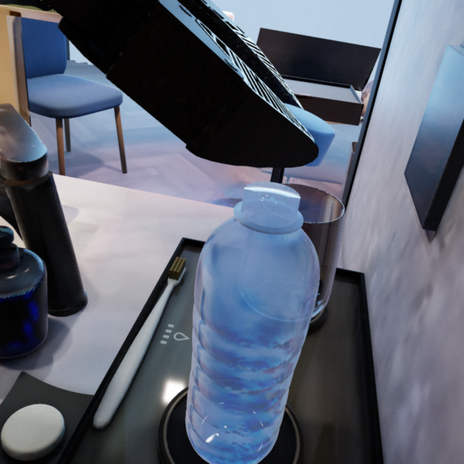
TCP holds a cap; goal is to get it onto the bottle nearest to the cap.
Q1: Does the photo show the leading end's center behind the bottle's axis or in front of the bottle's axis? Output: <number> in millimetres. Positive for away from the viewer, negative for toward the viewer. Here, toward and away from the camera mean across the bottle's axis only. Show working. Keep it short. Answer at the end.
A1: Leading end at [287, 148], bottle at [272, 193]
Gap along the axis ≈ 22.6 mm
Pushed straight on, it lands at [278, 197]
Its miss has a component of 2.3 px toward the viewer
Scale that way ≈ 0.96 px/mm
Offset = 2.3 / 0.96 = 2.4 mm
=> -2.4
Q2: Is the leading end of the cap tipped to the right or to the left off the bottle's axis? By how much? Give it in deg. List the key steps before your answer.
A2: Leading end at [287, 148]
10 mm back along its center line: [297, 125]
If it were straight, that would be at [291, 124]
The difference has a component of 6.0 px to the right
At about 2.49 px/mm, that's 6.0 / 2.49 = 2.4 mm
Its top leans asin(2.4 / 10) = 14° that way, so its leading end points to the left
=> 14° left
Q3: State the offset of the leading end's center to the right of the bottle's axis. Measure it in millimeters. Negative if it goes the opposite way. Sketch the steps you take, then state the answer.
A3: Leading end at [287, 148], bottle at [272, 193]
Gap along the axis ≈ 22.6 mm
Pushed straight on, it lands at [278, 197]
Its miss has a component of 7.0 px to the right
Scale that way ≈ 2.28 px/mm
Offset = 7.0 / 2.28 = 3.1 mm
=> +3.1
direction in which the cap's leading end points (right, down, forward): [-0.35, 0.81, 0.48]
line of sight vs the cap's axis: 73°
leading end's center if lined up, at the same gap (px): [280, 145]
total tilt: 14°
